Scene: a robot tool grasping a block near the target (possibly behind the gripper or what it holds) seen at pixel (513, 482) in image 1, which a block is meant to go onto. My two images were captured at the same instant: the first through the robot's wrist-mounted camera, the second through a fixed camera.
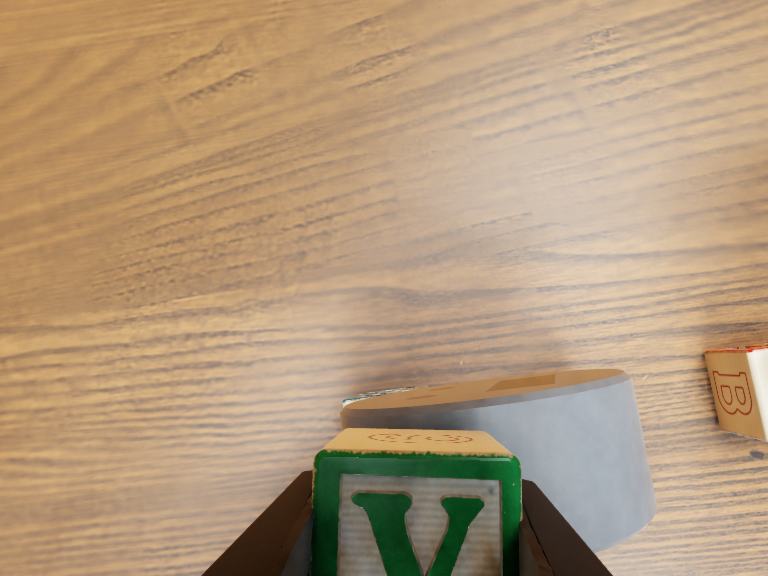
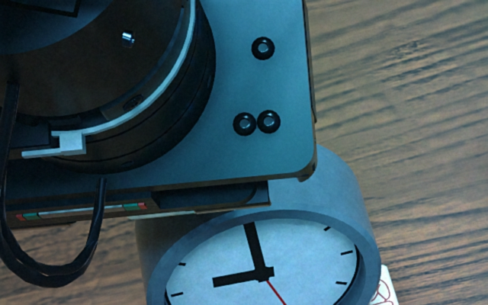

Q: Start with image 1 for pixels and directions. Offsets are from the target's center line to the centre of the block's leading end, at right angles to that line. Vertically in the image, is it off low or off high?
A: Low
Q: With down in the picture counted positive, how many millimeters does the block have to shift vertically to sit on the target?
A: -4.2 mm
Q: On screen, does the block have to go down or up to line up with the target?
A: Up
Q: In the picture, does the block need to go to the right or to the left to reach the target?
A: It needs to go to the right.
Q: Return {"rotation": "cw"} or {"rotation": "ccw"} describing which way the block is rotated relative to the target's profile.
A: {"rotation": "cw"}
